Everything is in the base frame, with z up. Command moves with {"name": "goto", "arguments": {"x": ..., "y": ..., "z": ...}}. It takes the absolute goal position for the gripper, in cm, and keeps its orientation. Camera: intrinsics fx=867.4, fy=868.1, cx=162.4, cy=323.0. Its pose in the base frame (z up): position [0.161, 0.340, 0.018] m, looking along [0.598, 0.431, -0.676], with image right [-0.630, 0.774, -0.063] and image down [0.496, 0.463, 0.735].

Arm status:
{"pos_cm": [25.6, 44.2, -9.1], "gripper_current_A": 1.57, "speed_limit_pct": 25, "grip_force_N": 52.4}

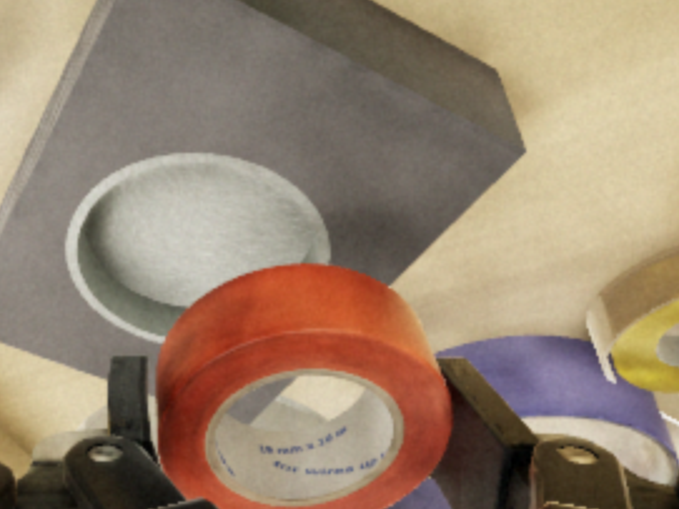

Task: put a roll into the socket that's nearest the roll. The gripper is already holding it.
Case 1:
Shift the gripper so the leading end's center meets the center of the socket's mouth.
{"name": "goto", "arguments": {"x": 26.9, "y": 42.7, "z": -12.3}}
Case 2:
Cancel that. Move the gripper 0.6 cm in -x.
{"name": "goto", "arguments": {"x": 25.0, "y": 44.2, "z": -9.1}}
